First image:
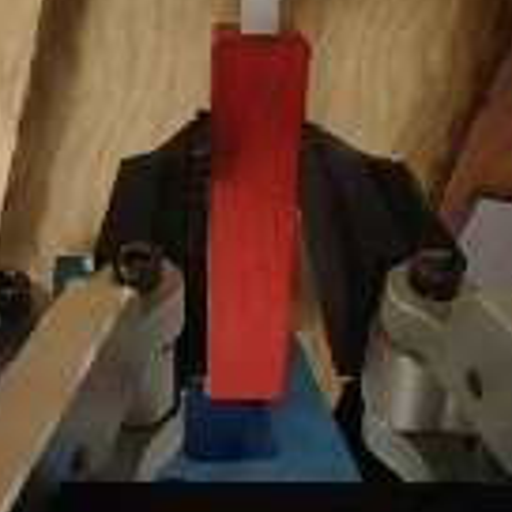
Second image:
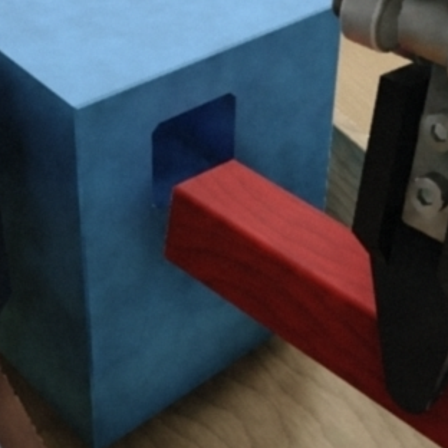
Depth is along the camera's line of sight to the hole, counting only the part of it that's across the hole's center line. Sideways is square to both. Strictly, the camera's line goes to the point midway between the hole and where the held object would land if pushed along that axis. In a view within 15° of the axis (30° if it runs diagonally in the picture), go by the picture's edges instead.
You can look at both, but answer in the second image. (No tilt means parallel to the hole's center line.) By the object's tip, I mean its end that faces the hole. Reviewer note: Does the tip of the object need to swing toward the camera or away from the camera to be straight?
The tip needs to swing 5° away from the camera.
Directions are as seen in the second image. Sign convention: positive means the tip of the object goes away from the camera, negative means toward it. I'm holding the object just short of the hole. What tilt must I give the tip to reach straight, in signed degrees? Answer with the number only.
5
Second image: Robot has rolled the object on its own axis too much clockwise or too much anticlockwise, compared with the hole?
clockwise
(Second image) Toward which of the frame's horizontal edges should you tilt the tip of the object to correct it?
Toward the top edge
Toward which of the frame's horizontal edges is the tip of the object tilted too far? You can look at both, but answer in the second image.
Toward the bottom edge
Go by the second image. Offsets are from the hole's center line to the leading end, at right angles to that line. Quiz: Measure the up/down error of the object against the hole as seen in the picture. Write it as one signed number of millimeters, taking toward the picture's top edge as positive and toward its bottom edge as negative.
-8.6 mm
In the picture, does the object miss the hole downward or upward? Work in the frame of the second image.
It misses downward in the picture.
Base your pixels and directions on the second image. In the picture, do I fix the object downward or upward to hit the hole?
Fix it upward in the picture.
